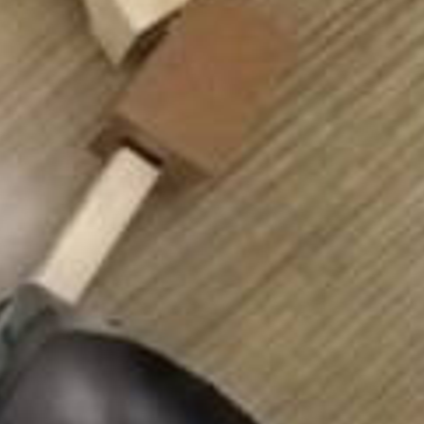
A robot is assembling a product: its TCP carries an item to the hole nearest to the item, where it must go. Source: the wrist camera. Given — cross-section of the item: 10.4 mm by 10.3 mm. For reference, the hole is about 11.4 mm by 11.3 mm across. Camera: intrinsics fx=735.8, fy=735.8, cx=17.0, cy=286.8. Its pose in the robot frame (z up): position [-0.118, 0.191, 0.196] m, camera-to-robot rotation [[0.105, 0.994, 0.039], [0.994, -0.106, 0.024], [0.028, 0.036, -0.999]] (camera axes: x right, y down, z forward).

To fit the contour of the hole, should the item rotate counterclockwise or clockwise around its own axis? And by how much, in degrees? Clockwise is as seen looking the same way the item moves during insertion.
Unclear from this view: probably between 28 degrees clockwise and 9 degrees counterclockwise. A closer look or another angle would help.

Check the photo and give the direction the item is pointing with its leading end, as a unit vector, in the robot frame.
[-0.77, 0.63, -0.03]

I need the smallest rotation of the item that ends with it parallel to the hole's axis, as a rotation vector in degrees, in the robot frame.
[1, 1, 0]

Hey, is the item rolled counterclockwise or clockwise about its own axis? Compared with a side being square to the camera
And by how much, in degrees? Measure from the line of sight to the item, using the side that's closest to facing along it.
Unclear from this view: somewhere between 29 degrees clockwise and 9 degrees counterclockwise. I'd look again from closer, or from another side.

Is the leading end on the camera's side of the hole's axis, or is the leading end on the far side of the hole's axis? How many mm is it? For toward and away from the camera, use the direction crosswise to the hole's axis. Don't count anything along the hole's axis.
Hard to tell from this view: probably between 8.0 mm to the camera's side and 7.0 mm to the far side. A closer look or another angle would help.

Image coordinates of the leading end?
x=137, y=161

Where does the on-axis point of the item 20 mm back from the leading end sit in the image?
x=91, y=232

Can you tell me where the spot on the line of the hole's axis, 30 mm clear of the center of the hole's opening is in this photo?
x=70, y=261

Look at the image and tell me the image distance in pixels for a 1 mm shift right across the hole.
4.3

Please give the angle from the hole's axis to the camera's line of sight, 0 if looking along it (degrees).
77

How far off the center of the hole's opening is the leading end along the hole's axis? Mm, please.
1.3 mm

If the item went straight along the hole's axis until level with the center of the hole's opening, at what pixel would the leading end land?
x=140, y=157
